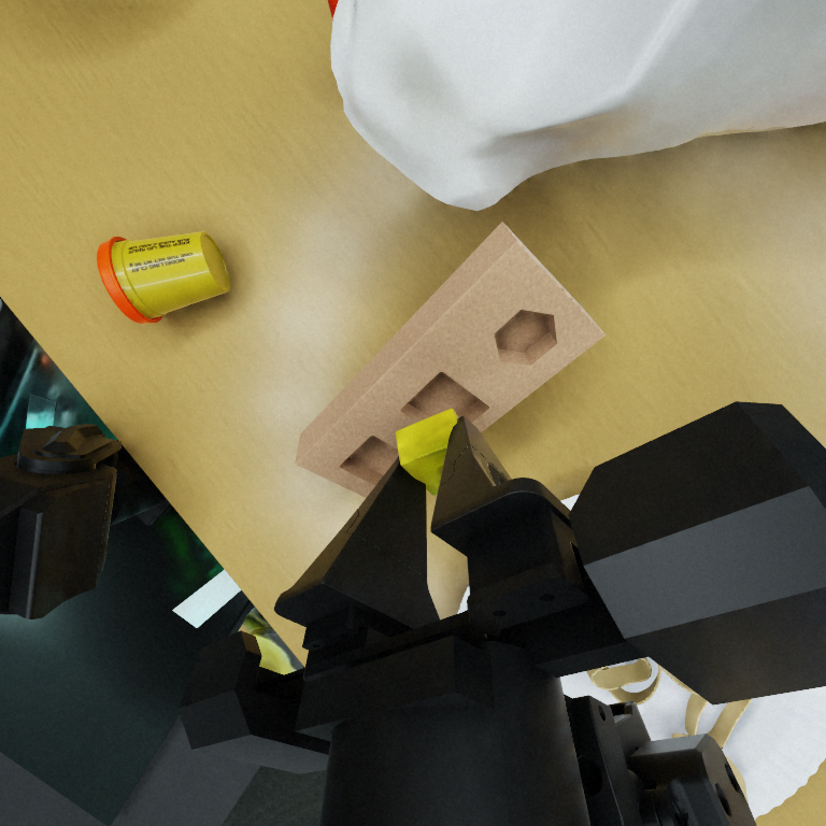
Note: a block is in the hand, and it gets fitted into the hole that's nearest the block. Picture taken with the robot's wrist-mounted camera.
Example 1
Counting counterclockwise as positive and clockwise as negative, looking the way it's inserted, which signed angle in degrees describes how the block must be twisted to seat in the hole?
20°

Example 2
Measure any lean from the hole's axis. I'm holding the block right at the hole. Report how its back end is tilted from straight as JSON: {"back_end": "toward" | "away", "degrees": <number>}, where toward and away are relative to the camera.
{"back_end": "away", "degrees": 9}

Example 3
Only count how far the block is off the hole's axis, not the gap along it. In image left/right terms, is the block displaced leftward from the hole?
Yes

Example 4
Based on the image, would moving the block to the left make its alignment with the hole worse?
Yes
